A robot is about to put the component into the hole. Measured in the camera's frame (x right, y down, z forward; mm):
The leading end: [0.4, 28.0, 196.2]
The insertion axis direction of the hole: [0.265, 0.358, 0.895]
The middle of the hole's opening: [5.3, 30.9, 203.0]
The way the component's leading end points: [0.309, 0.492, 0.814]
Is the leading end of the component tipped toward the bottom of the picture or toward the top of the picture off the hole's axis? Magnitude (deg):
Down, 9°
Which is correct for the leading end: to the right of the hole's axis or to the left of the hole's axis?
Left
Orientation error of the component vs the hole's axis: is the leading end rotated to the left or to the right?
Right
